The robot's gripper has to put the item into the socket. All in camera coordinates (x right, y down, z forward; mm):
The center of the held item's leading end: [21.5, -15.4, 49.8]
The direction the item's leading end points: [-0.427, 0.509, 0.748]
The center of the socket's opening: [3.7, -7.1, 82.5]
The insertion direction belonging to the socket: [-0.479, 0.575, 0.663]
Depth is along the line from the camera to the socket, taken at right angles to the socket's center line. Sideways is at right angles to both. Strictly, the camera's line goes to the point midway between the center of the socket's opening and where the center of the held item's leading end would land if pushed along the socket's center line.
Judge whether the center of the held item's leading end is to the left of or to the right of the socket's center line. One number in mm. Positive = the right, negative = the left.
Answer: 8.8
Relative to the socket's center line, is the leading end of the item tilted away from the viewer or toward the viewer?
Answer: Away
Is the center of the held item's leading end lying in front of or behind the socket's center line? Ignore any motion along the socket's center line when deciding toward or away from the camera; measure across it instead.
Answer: In front
